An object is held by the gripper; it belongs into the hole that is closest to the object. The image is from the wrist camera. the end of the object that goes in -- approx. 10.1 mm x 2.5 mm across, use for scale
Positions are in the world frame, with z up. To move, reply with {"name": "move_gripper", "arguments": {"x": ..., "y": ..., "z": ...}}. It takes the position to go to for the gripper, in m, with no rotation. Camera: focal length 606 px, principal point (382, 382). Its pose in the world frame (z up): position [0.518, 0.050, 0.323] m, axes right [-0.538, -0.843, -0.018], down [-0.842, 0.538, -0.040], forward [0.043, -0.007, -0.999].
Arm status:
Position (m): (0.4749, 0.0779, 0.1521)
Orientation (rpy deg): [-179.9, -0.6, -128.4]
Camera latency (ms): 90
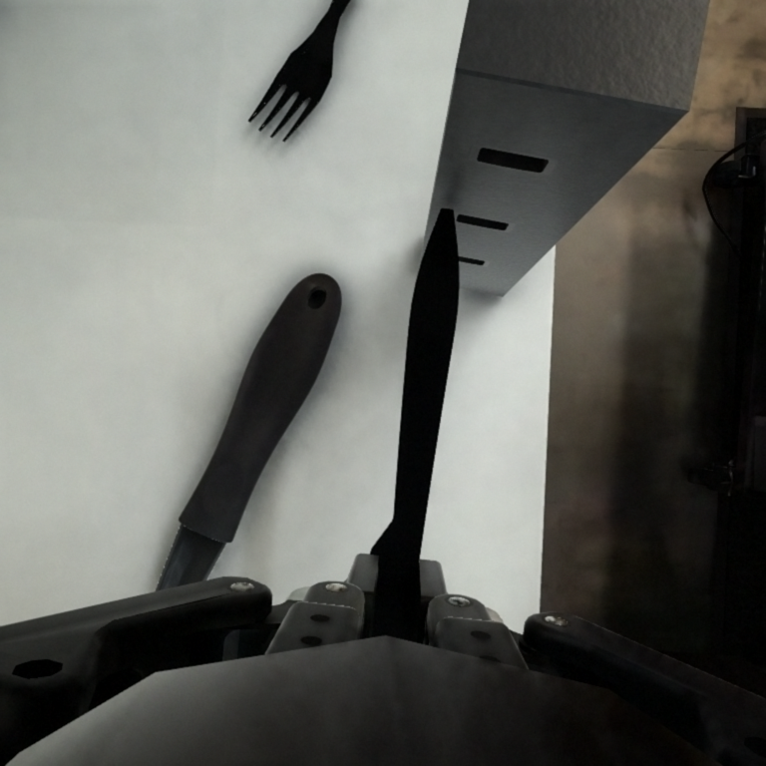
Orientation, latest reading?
[-179.9, -0.6, -128.4]
